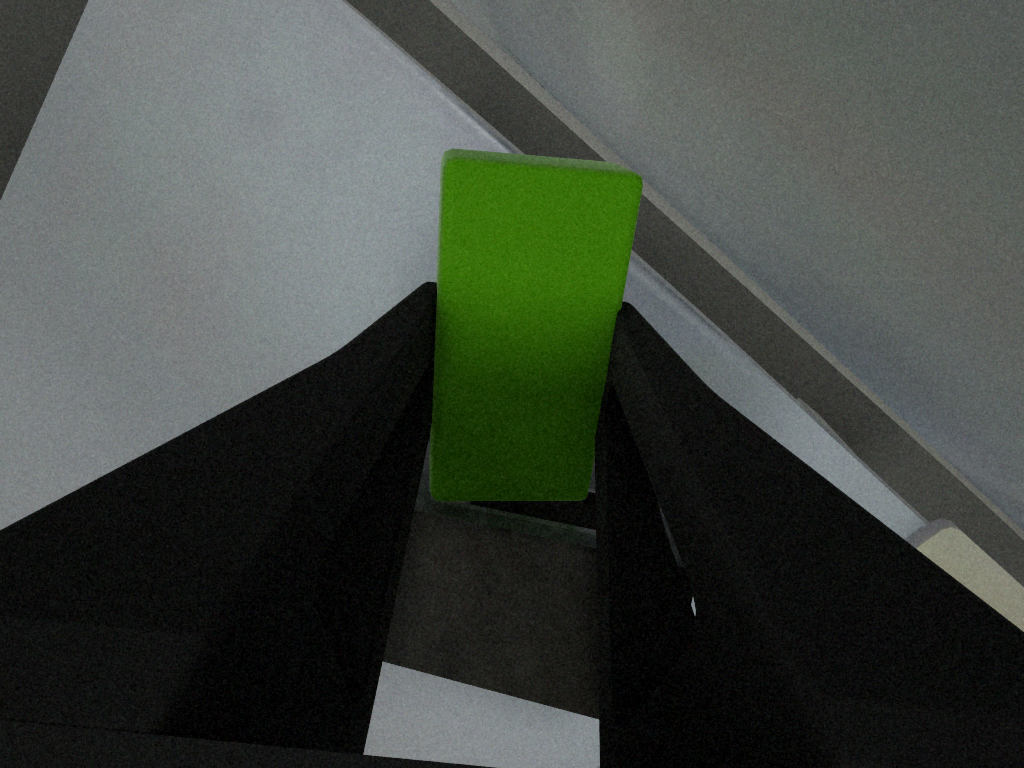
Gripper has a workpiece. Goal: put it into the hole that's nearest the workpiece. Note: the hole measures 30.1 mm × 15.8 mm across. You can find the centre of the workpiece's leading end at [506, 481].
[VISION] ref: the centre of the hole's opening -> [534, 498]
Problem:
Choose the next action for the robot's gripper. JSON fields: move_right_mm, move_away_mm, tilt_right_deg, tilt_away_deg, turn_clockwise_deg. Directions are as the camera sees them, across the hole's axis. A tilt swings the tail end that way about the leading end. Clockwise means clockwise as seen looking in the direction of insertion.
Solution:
{"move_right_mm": 5.8, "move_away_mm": -0.1, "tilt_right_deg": 0, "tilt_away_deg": 11, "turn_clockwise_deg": 22}
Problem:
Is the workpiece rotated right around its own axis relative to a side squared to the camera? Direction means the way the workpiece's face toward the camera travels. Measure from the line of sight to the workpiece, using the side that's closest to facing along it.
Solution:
Yes
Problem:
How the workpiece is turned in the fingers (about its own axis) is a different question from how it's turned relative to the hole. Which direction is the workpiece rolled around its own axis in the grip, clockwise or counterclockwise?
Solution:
Counterclockwise
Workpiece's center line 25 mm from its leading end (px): [518, 361]
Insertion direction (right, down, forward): [-0.10, 0.96, 0.25]
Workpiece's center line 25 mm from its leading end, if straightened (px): [520, 353]
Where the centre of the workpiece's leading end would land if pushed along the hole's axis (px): [504, 494]
